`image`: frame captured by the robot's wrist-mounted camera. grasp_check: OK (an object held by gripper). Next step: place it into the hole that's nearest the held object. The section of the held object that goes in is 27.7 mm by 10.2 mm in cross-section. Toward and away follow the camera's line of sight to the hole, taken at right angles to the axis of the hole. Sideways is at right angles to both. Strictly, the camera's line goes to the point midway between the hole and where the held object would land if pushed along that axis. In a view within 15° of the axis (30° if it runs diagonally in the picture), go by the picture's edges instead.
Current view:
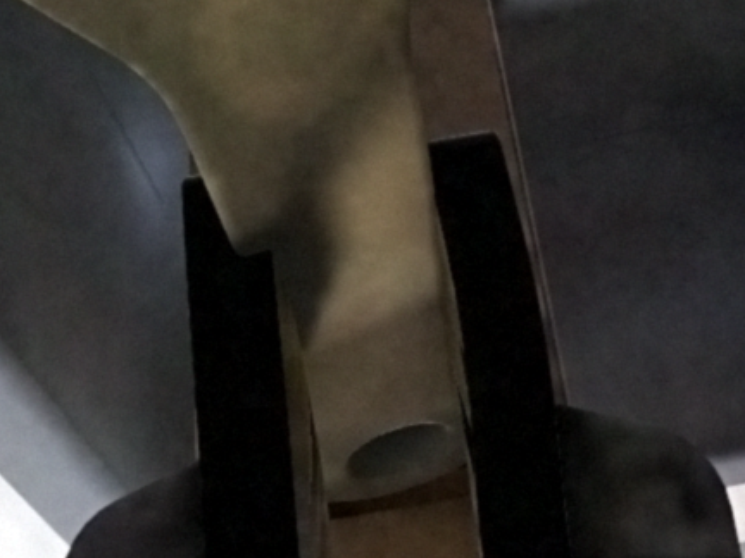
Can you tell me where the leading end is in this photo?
[399, 452]
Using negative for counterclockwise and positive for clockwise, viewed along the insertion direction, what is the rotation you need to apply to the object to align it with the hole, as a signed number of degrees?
+10.7°
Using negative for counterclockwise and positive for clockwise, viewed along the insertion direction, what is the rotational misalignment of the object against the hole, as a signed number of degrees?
-10.7°
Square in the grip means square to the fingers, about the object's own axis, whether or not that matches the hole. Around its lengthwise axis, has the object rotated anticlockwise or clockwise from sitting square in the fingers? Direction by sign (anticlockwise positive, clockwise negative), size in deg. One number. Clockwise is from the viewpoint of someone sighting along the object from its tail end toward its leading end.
9.9
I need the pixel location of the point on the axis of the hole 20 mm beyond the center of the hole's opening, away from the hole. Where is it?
[344, 401]
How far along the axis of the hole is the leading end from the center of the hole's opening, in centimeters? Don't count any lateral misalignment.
0.40 cm
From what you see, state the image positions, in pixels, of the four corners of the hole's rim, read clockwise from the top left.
[267, 448], [481, 410], [494, 492], [271, 530]
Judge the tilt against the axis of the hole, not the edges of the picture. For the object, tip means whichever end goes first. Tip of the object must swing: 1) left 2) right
2
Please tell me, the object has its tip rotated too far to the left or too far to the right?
Too far to the left.
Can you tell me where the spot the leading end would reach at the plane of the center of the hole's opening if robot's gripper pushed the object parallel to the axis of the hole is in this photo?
[405, 465]
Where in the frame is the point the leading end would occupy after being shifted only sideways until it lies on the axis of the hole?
[371, 457]
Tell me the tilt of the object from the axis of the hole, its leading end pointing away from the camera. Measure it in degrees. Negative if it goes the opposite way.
6.5
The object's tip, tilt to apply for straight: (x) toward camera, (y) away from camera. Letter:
x
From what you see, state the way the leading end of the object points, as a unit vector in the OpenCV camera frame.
[0.12, 0.56, 0.82]
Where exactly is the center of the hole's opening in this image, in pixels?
[377, 469]
